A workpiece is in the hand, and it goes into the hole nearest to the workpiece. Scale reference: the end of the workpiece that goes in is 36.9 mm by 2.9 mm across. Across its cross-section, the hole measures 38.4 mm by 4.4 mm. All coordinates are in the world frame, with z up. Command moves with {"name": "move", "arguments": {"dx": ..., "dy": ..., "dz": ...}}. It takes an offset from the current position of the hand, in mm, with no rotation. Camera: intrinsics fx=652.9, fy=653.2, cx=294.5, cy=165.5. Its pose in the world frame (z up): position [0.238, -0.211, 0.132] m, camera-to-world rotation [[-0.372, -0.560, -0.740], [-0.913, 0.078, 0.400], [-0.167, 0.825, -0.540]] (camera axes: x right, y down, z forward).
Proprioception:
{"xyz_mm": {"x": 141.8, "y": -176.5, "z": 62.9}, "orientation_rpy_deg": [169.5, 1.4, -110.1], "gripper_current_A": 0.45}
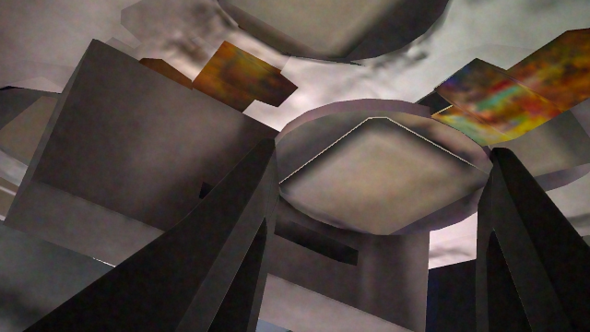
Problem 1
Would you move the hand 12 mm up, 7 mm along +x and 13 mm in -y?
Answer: {"name": "move", "arguments": {"dx": 7.0, "dy": -13.0, "dz": 12.0}}
